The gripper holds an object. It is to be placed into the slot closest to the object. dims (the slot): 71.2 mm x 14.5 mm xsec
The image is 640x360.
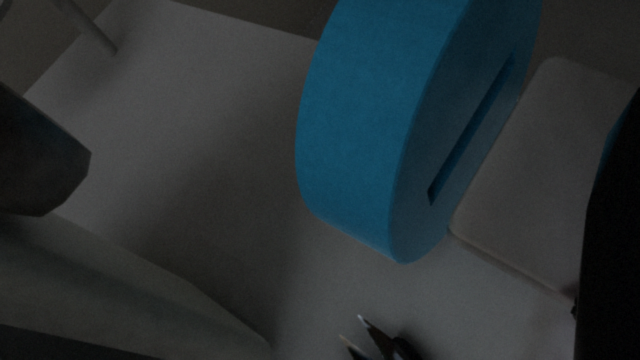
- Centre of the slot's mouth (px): (474, 124)
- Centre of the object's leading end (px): (493, 142)
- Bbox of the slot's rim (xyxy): [426, 43, 516, 207]
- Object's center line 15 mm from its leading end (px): (538, 163)
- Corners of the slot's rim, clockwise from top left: (516, 43), (514, 67), (430, 207), (426, 190)
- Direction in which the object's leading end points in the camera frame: [-0.82, -0.47, 0.34]
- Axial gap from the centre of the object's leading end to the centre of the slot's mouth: 13.7 mm
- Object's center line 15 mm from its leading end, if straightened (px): (540, 159)
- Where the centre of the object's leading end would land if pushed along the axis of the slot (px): (455, 129)
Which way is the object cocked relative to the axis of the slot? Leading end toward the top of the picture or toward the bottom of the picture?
Up
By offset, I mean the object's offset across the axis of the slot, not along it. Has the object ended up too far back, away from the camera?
No
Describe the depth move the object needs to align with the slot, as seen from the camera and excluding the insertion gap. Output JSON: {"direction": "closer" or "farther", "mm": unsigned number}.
{"direction": "farther", "mm": 20.7}
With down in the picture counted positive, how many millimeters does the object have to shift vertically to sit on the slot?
-3.9 mm
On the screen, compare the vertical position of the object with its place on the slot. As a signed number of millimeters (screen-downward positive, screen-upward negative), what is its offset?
+3.9 mm
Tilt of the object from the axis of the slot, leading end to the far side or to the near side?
Near side
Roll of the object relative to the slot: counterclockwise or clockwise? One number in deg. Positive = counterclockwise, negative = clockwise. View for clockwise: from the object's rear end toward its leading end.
2.4
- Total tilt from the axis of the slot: 10.1°
